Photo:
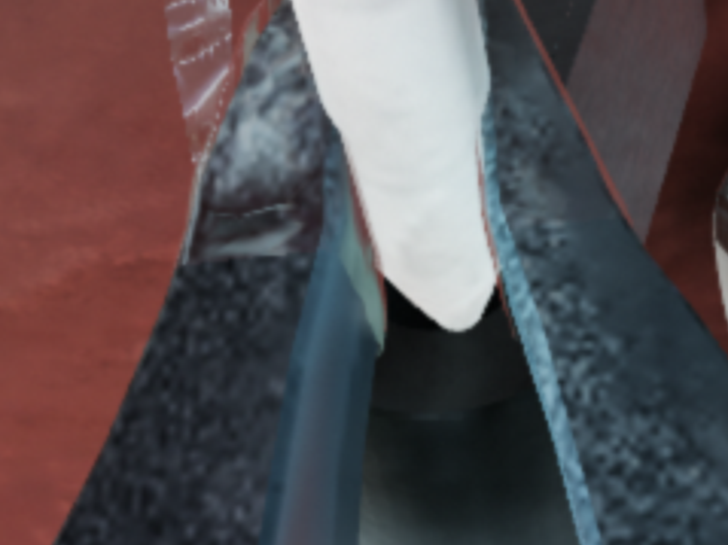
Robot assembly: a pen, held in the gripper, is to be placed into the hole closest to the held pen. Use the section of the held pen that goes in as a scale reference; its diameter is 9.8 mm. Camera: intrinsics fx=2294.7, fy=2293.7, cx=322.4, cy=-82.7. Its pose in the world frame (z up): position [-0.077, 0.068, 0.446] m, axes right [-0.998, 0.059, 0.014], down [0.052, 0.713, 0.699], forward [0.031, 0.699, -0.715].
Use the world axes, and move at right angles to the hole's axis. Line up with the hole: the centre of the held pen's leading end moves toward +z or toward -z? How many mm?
-z, 6.4 mm
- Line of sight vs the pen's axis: 28°
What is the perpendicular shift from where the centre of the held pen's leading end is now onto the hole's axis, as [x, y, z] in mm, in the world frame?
[1.3, 0.1, -6.4]
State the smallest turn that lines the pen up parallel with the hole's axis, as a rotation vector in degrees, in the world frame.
[9, 1, 0]
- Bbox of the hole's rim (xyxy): [349, 183, 529, 330]
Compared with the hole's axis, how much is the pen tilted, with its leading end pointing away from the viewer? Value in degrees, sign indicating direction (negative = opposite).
9
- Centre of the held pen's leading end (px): (457, 307)
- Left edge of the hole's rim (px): (350, 273)
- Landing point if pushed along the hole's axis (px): (462, 327)
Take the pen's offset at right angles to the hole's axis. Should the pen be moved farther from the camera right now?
Yes
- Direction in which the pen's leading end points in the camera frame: [0.15, 0.59, 0.79]
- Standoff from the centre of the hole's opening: 2.4 mm
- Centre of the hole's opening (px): (439, 254)
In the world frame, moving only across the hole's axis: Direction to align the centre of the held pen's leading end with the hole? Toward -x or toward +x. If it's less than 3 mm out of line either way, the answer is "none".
none
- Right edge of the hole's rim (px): (527, 235)
